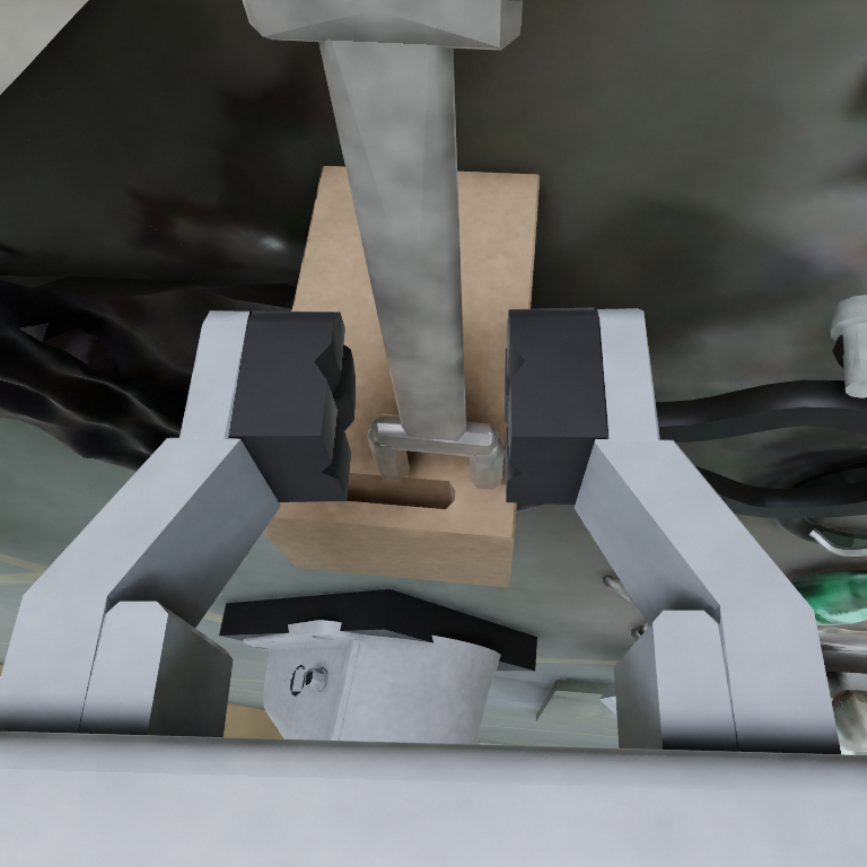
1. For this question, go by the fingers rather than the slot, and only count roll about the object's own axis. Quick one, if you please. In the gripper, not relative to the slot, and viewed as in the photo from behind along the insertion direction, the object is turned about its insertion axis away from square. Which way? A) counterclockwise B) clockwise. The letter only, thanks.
B

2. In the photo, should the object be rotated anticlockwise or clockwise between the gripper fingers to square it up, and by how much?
It should be rotated 6° anticlockwise between the fingers.

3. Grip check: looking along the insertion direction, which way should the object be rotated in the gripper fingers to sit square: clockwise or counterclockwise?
Counterclockwise

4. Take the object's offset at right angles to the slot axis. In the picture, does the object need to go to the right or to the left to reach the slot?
It needs to go to the left.

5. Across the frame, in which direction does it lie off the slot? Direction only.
right

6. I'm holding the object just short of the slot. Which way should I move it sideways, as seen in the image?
Left.
